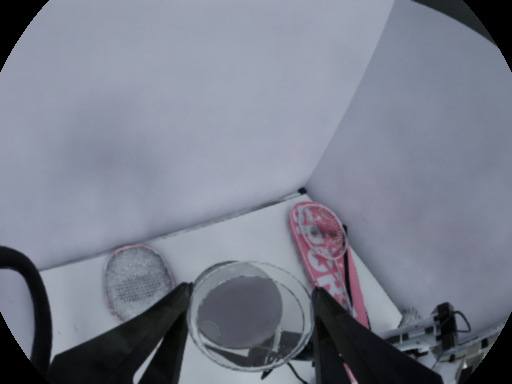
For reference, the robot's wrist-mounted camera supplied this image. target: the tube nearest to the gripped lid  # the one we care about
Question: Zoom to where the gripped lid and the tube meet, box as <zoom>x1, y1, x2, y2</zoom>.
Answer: <zoom>160, 194, 350, 384</zoom>
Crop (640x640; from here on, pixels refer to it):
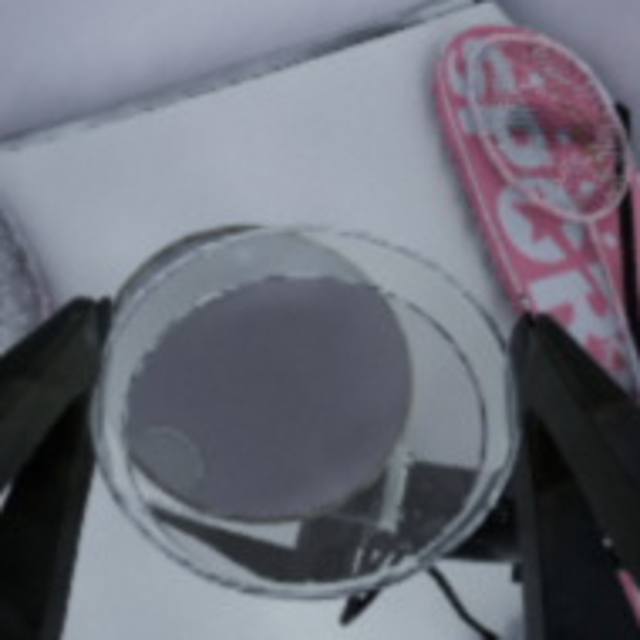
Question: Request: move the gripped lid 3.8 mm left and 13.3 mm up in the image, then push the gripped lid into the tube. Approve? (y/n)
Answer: No. Tilt the gripped lid's back end 14 degrees right and 12 degrees down in the image, pivoting on its leading end. Then make that move, and slide it straight in.
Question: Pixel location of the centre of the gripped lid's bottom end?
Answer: (304, 419)
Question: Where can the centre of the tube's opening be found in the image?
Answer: (262, 367)
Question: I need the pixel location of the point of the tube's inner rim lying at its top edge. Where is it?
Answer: (268, 231)
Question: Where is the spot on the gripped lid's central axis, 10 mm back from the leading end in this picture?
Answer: (304, 397)
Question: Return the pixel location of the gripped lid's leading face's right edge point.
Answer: (483, 404)
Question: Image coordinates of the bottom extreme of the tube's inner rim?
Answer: (257, 518)
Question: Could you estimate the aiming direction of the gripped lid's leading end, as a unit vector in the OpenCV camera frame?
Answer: [-0.03, 0.85, 0.53]
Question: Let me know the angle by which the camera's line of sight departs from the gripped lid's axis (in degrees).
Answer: 21 degrees
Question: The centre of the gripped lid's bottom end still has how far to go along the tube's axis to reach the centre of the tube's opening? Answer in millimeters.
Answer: 19.5 mm
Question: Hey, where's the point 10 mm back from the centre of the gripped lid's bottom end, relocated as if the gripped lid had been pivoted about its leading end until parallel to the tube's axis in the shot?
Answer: (320, 411)
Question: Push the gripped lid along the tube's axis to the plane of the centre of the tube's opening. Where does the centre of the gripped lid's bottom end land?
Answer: (279, 432)
